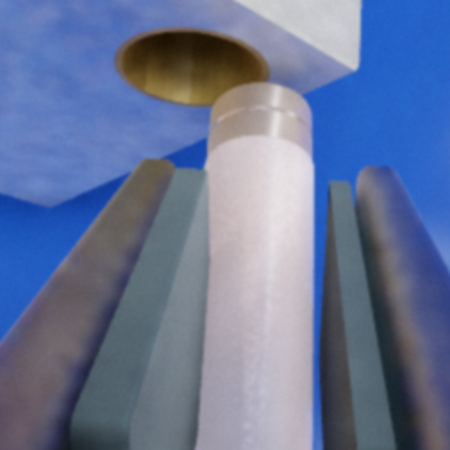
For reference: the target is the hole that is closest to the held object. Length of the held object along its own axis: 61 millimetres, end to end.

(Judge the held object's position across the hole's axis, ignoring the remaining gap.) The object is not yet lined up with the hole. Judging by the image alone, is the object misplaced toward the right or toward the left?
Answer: Toward the right
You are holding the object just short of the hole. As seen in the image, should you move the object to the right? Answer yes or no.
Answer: No
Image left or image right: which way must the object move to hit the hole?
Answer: Image left
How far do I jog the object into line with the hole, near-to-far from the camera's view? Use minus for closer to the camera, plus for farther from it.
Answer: -2.2 mm
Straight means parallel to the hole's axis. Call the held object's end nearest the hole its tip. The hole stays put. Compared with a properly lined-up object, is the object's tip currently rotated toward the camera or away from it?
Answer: The tip is rotated 13° away from the camera.
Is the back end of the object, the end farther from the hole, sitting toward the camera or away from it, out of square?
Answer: Toward the camera
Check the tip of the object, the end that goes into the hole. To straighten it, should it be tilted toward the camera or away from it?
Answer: Toward the camera
